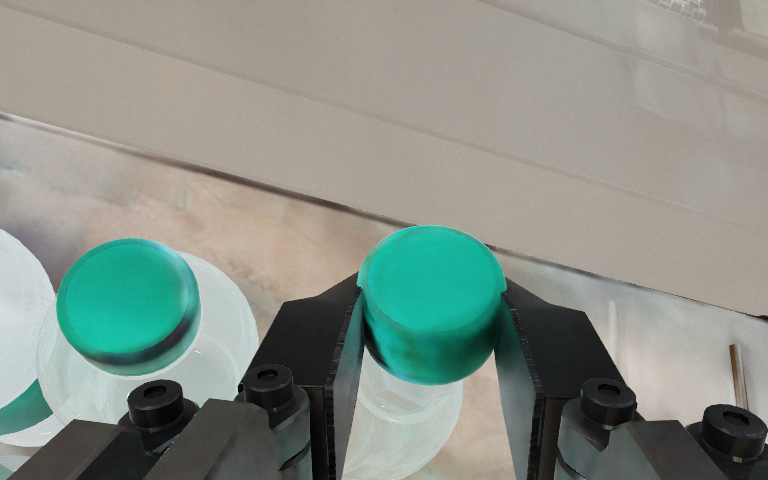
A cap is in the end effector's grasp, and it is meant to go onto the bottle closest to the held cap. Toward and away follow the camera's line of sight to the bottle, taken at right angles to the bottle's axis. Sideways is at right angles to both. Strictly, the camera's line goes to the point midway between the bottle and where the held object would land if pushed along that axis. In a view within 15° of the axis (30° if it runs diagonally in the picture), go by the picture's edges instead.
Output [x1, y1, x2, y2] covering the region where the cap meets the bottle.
[320, 180, 580, 440]
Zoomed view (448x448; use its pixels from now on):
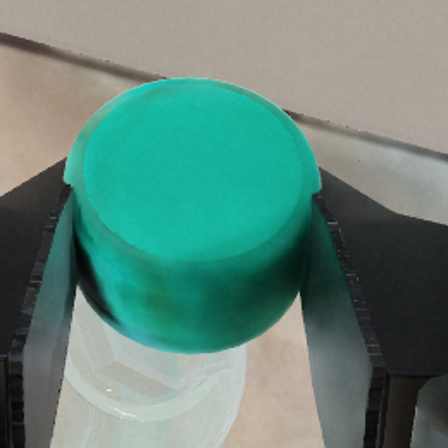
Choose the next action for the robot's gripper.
Swing the cap's rear end 24.4° toward the bottom of the picture and 5.1° further from the camera, pivoting on its leading end. Shift the cap 5.6 mm toward the bottom of the picture and 2.6 mm further from the camera. Then push it straight on.
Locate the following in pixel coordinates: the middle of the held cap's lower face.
[187, 246]
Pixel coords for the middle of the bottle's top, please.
[175, 301]
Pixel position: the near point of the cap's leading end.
[90, 308]
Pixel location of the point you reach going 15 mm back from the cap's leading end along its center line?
[191, 180]
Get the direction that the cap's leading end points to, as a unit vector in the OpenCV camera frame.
[0.03, 0.64, 0.77]
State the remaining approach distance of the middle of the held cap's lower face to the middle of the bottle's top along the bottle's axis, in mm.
20.1 mm
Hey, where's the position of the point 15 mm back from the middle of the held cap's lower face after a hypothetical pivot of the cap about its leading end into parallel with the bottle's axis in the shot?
[231, 217]
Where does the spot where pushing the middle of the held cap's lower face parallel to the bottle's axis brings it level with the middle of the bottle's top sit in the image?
[142, 277]
